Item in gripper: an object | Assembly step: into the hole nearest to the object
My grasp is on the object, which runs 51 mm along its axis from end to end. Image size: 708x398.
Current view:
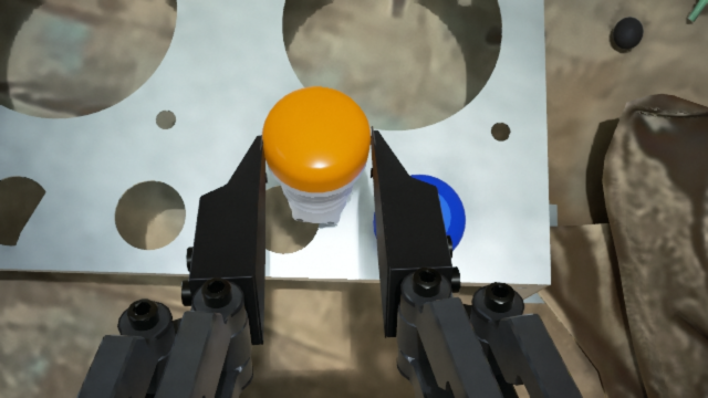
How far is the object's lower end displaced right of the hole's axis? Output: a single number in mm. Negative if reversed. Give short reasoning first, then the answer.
Lower end at (317, 207), hole at (284, 219)
Gap along the axis ≈ 3.1 mm
Pushed straight in, it lands at (317, 209)
Its miss has a component of 33.1 px right
Scale that way ≈ 3.26 px/mm
Offset = 33.1 / 3.26 = 10.2 mm
So: 10.2

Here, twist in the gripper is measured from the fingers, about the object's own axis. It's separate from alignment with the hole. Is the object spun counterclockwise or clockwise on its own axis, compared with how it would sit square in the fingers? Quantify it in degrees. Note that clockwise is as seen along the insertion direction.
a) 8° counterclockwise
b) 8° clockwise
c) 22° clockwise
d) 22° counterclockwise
b

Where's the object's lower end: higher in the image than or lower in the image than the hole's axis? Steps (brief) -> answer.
Lower end at (317, 207), hole at (284, 219)
Gap along the axis ≈ 3.1 mm
Pushed straight in, it lands at (317, 209)
Its miss has a component of 10.1 px up in the image
Scale that way ≈ 3.2 px/mm
Offset = 10.1 / 3.2 = 3.2 mm
So: Higher

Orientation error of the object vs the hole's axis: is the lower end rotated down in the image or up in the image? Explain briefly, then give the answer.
Lower end at (317, 207)
50 mm back along its center line: (316, 127)
If it were straight, that would be at (316, 168)
The difference has a component of 42.6 px up in the image
At about 3.97 px/mm, that's 42.6 / 3.97 = 10.7 mm
Its back end leans asin(10.7 / 50) = 12° that way, so its lower end points down in the image
So: Down

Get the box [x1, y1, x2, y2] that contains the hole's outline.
[249, 185, 319, 254]

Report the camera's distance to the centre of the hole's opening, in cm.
24.1 cm

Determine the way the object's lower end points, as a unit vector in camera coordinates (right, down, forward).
[-0.04, 0.40, 0.91]

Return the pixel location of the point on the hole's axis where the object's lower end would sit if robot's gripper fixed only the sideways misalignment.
(284, 217)
